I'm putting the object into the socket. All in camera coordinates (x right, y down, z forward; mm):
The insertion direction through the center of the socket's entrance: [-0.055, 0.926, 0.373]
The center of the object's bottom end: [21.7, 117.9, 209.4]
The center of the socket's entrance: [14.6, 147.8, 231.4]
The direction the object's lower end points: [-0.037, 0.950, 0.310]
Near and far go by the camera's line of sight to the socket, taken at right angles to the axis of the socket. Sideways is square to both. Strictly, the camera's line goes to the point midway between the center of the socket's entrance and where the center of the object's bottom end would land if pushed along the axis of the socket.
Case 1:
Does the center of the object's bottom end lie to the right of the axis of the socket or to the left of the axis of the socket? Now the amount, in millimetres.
7 mm right
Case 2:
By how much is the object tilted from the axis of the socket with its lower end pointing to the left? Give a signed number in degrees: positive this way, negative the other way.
-2
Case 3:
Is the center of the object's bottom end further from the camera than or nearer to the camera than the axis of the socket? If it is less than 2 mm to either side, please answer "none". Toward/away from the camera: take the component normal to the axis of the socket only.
nearer
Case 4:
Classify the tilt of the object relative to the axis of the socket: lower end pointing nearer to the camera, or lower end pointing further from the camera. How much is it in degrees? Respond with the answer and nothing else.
4° nearer
